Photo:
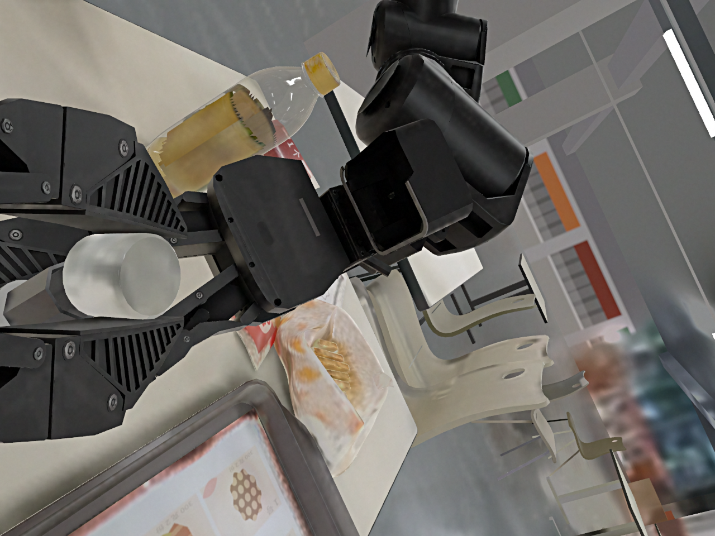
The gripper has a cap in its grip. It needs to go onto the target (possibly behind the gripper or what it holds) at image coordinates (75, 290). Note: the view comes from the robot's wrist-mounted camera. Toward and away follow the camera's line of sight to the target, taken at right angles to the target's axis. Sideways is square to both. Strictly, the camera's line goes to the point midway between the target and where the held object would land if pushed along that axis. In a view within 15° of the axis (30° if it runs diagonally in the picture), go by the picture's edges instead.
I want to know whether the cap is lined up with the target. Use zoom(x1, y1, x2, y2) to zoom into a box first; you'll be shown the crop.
zoom(0, 150, 200, 350)
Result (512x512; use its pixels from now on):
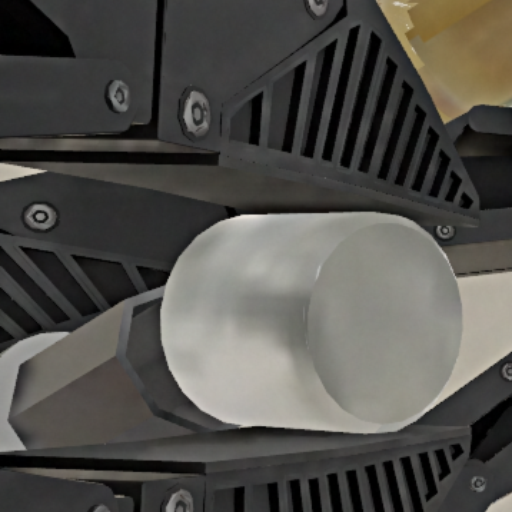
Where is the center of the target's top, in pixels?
[193, 359]
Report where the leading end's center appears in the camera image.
[257, 320]
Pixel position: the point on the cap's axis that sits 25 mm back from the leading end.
[386, 323]
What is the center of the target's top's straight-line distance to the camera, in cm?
22.9 cm
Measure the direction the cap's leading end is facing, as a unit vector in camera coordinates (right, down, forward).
[-0.90, -0.01, 0.43]
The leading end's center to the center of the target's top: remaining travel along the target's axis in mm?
13.4 mm
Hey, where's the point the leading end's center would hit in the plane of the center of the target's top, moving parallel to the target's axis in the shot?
[192, 358]
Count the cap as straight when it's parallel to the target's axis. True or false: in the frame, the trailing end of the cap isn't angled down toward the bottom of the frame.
False
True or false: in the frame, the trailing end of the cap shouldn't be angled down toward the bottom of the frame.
True
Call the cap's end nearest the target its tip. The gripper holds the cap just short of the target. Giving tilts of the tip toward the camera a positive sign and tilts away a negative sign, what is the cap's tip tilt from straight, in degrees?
-15°
